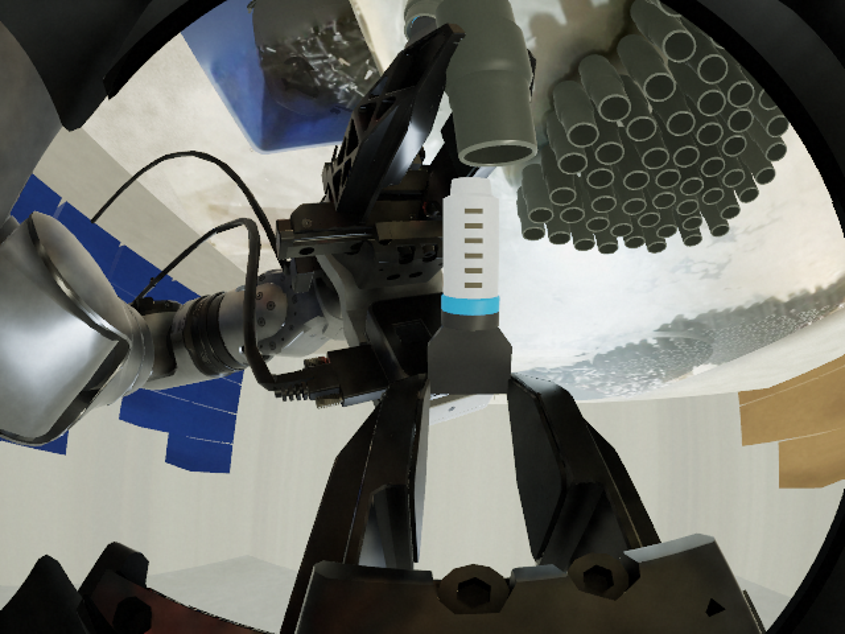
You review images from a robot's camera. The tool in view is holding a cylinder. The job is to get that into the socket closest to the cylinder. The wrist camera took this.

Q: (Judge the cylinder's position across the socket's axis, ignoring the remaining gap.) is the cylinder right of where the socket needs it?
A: no
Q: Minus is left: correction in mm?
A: 7.9 mm
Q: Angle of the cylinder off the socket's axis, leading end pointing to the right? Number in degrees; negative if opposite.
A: 6
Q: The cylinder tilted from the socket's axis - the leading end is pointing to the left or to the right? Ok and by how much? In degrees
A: right, 6°
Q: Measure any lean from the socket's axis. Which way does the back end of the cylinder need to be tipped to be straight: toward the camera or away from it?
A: The back end needs to be tipped toward the camera.
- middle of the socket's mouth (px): (498,156)
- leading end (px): (471,180)
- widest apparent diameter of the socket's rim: 70 px
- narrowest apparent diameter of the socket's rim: 20 px
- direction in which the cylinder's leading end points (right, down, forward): [-0.01, -0.98, -0.22]
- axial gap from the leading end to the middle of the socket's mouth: 5.8 mm
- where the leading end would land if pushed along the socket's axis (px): (468,159)
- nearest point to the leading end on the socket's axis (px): (501,177)
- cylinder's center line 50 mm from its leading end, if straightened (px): (488,369)
